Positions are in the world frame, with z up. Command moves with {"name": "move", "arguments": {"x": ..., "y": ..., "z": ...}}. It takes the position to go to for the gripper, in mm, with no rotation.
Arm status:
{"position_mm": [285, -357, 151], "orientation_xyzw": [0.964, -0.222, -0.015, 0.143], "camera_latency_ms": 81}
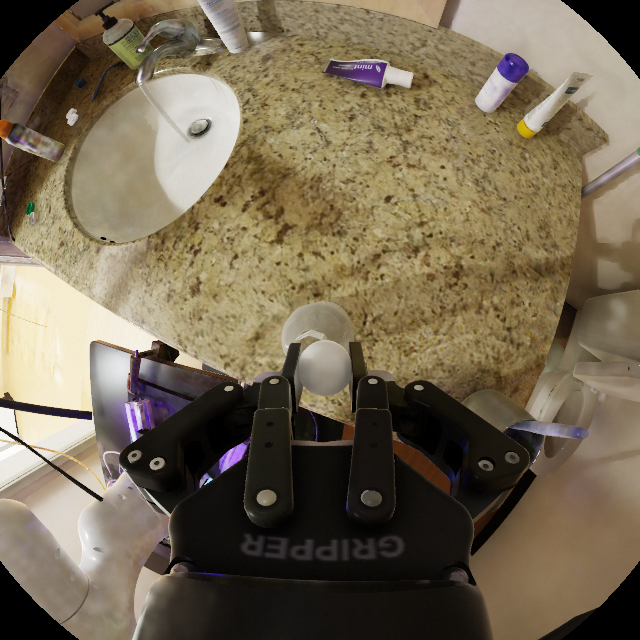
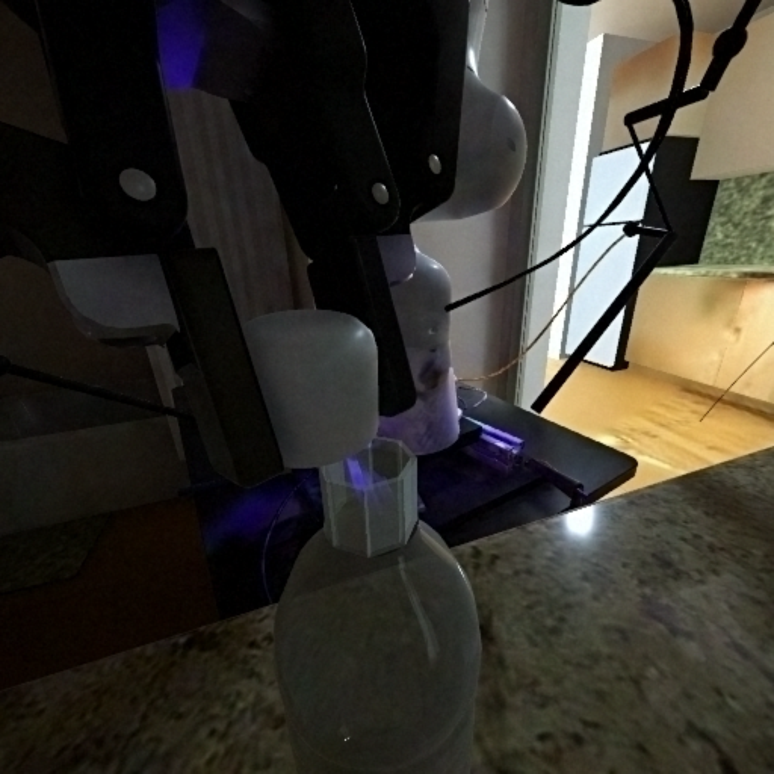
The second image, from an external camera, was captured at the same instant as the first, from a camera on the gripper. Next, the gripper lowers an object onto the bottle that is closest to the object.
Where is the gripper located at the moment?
[285, -357, 151]
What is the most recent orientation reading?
[0.964, -0.222, -0.015, 0.143]
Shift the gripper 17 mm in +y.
{"name": "move", "arguments": {"x": 285, "y": -340, "z": 151}}
